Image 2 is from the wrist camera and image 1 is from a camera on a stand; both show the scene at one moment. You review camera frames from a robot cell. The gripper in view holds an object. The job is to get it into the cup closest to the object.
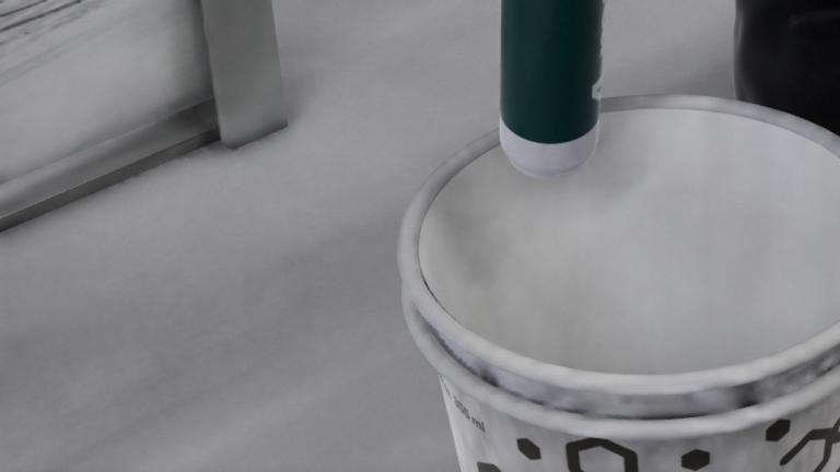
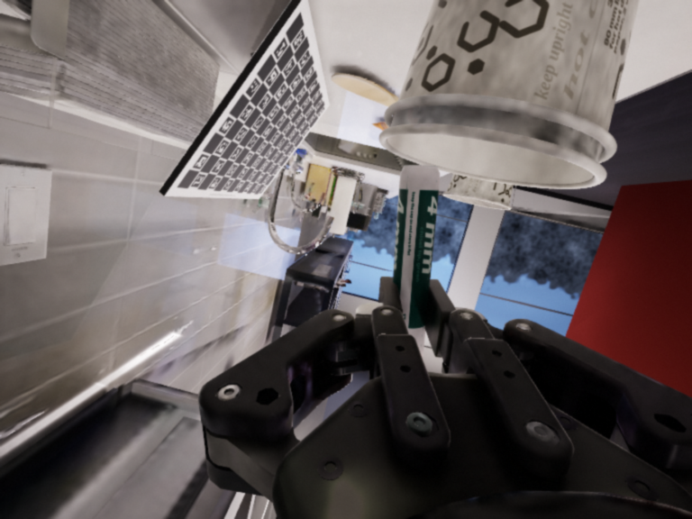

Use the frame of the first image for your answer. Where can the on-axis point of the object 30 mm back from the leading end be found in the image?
(552, 25)

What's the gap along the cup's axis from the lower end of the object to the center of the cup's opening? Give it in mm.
6 mm

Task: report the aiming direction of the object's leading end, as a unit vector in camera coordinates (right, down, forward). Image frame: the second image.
[0.03, -0.97, -0.22]

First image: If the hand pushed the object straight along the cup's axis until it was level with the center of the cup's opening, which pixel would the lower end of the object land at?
(550, 179)

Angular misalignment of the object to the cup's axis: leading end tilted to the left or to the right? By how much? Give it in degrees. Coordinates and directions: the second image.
Left, 10°

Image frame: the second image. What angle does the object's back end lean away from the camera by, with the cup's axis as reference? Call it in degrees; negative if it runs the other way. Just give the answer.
+6

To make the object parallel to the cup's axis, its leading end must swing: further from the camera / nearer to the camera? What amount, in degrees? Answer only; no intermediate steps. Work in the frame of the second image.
Further, 6°

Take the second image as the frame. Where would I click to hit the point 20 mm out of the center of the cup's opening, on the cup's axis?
(465, 209)

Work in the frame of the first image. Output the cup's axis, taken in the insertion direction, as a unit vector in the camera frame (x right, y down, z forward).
[0.08, 0.82, 0.57]

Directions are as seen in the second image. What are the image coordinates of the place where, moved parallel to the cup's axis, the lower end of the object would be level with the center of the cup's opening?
(424, 152)

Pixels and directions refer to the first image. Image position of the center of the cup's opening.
(648, 226)

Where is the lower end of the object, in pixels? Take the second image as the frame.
(420, 166)

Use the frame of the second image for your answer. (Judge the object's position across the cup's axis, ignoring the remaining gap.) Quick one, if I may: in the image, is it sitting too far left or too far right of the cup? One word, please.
left

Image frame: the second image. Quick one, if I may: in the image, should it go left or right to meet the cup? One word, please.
right

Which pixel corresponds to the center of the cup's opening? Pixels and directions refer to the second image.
(478, 163)

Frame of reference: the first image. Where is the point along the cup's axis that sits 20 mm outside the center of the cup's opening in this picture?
(645, 130)

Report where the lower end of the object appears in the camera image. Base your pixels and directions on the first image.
(548, 151)

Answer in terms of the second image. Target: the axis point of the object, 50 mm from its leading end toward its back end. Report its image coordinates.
(411, 273)

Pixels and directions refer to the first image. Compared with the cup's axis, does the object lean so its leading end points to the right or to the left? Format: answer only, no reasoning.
Left

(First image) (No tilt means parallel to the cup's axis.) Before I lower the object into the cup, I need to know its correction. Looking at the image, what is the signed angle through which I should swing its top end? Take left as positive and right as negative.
4°
